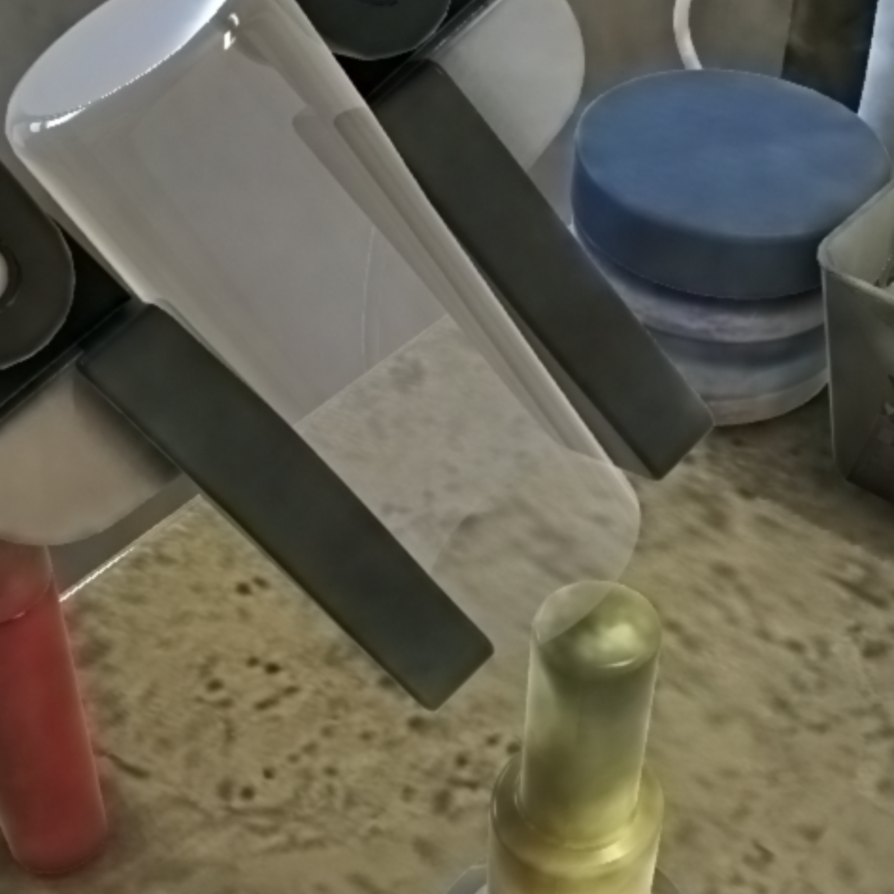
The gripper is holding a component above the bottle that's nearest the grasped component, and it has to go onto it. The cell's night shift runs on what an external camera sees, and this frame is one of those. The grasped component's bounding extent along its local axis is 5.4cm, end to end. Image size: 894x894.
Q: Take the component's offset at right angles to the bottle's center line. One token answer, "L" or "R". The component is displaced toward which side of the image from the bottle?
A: L
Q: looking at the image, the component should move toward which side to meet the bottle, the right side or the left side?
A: the right side
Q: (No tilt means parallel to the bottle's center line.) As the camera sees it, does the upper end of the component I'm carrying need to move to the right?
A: Yes
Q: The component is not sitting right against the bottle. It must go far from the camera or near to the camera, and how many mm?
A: Far from the camera, by 0.8 mm.
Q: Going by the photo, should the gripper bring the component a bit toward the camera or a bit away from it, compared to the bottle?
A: A bit away from the camera, 0.8 mm.
